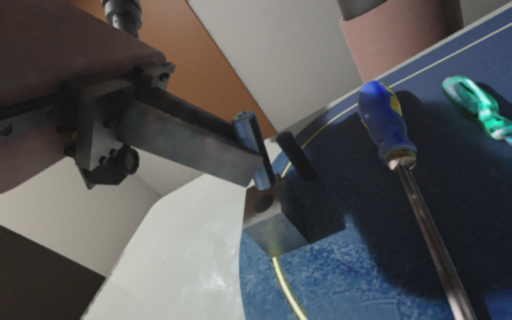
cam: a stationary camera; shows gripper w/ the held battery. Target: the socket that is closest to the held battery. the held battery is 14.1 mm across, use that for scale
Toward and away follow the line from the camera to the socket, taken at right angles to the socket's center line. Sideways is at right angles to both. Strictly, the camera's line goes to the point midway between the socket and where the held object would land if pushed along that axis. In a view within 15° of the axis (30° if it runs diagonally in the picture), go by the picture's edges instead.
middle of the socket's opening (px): [263, 203]
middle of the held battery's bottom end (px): [266, 183]
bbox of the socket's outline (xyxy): [253, 193, 273, 213]
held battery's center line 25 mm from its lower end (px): [255, 151]
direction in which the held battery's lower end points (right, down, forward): [0.29, 0.83, 0.47]
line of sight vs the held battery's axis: 55 degrees
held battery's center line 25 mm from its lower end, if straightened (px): [243, 157]
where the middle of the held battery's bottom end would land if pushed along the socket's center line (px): [272, 191]
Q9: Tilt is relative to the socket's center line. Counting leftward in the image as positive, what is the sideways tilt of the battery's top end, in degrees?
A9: -17°
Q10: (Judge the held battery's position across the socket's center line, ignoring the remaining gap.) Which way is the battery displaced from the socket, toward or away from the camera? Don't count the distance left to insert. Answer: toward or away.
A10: away
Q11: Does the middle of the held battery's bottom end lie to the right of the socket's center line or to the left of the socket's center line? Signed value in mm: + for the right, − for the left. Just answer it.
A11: +9.7
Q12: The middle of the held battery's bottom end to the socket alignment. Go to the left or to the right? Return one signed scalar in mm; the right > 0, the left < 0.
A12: -9.7
